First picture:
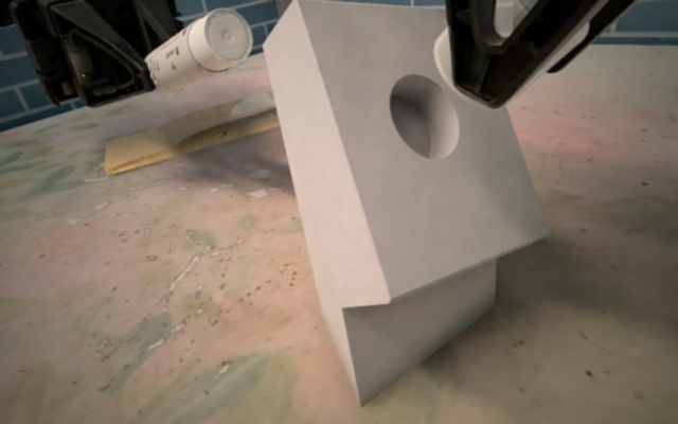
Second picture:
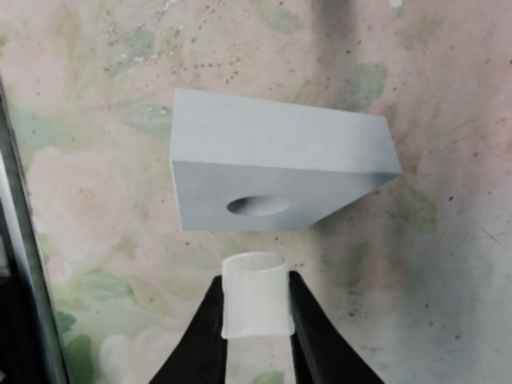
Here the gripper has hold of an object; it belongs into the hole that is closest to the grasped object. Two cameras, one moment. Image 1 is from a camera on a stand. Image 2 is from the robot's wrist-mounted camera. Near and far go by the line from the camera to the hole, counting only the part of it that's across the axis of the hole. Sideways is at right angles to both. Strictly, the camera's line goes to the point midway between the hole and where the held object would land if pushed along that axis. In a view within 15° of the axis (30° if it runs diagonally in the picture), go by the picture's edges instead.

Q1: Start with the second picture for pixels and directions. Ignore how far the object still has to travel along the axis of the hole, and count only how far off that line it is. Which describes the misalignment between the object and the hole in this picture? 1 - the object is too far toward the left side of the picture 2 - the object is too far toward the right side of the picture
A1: 1
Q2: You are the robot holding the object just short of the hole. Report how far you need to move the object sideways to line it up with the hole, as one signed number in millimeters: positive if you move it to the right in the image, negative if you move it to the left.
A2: +2.8 mm
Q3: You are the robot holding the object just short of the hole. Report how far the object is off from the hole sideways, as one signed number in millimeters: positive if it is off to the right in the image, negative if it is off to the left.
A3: -2.8 mm
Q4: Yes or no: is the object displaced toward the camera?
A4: Yes
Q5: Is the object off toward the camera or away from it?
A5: toward
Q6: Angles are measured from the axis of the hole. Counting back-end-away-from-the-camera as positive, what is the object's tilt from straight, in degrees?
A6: -12 degrees
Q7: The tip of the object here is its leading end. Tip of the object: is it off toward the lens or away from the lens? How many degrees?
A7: Away from the lens, 12°
